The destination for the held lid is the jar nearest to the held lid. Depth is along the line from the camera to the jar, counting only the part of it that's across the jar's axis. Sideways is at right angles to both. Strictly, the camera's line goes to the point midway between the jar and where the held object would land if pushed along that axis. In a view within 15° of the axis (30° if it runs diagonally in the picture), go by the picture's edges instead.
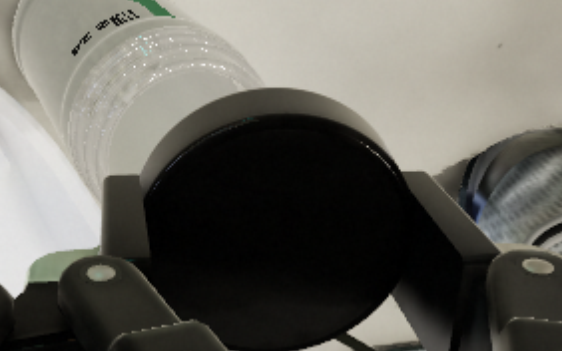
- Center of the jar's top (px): (190, 154)
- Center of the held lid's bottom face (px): (263, 211)
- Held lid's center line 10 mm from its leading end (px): (271, 237)
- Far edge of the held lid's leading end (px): (332, 296)
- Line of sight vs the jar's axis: 30.7°
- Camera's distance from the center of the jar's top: 19.4 cm
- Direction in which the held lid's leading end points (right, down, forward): [0.03, -0.51, 0.86]
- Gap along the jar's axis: 0.0317 m
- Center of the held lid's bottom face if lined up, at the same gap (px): (245, 218)
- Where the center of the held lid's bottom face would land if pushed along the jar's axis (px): (205, 147)
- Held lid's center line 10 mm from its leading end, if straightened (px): (286, 235)
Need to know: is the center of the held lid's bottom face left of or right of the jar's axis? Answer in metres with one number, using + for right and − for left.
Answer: +0.0035
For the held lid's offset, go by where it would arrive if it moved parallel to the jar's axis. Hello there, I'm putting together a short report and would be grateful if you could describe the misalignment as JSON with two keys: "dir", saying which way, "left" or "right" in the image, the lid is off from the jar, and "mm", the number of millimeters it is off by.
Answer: {"dir": "right", "mm": 3.5}
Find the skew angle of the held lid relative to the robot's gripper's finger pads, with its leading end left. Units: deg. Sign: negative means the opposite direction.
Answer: -1.6
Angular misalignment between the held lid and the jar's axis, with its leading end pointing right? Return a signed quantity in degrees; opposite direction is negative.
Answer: +12.8
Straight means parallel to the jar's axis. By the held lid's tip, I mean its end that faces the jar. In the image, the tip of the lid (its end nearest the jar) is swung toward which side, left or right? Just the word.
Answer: right
